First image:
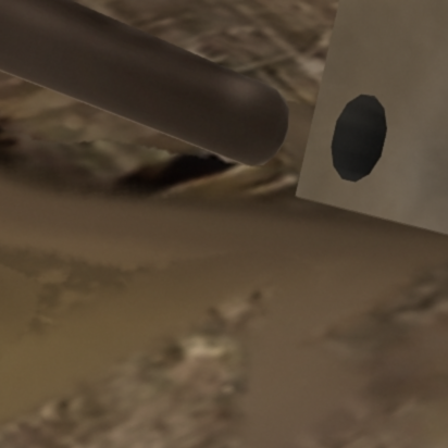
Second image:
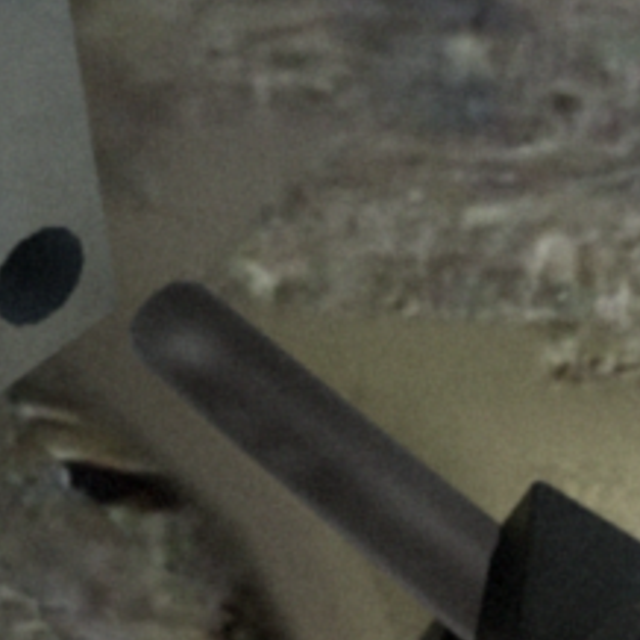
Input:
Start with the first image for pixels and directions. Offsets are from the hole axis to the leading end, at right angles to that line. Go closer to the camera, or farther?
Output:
Farther.
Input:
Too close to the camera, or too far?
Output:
Too close.
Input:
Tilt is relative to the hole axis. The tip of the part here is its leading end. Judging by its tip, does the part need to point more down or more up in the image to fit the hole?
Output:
up
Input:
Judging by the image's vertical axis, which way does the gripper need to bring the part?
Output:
Up
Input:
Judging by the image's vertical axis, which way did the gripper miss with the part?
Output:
Down
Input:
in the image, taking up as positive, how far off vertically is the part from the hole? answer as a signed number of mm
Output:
-2.8 mm
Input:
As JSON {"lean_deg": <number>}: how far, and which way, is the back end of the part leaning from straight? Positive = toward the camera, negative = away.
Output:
{"lean_deg": -9}
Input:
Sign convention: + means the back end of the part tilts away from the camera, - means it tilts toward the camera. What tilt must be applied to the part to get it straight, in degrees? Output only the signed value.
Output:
-9
